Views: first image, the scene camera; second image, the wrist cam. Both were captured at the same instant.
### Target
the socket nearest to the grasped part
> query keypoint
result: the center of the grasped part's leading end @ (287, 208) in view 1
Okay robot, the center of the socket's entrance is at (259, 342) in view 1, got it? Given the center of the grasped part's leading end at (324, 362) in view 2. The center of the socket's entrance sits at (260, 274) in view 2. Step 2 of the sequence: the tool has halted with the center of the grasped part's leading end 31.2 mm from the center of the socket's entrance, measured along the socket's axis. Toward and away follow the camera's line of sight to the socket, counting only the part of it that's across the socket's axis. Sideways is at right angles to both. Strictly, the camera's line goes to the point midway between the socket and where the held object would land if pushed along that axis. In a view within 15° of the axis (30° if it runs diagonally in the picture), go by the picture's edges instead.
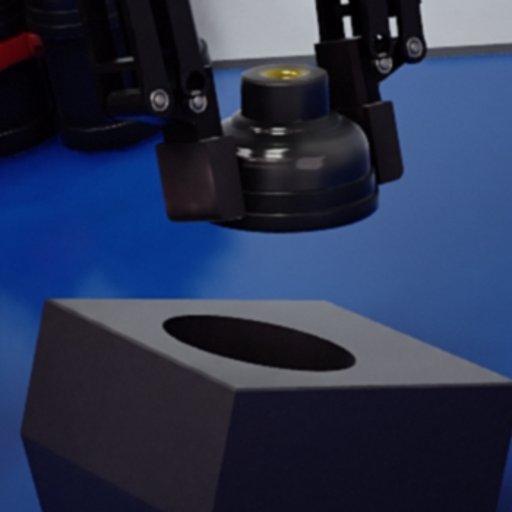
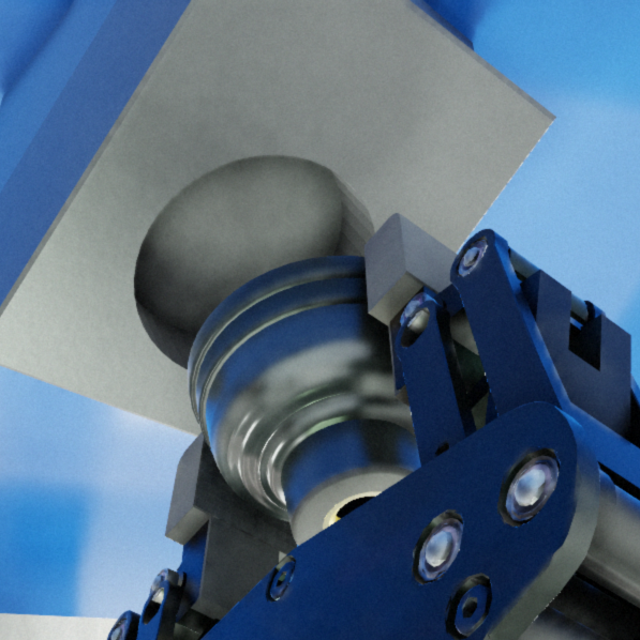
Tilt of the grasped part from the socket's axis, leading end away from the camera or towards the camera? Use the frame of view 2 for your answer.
towards
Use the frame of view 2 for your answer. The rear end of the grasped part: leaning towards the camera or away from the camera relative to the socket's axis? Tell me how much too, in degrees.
away, 2.5°
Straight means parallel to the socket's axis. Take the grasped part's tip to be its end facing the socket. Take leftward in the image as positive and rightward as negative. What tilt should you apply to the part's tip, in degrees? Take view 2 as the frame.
13.1°
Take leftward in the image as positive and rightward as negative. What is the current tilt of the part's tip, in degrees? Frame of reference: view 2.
-13.1°
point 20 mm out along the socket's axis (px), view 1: (276, 257)
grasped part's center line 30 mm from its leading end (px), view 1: (284, 78)
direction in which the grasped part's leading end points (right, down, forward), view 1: [0.02, 0.97, 0.26]
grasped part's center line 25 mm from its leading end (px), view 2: (356, 485)
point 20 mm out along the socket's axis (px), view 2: (298, 330)
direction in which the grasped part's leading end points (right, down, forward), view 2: [-0.22, -0.65, 0.73]
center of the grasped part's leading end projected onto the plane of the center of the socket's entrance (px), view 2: (261, 270)
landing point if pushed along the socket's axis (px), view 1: (260, 342)
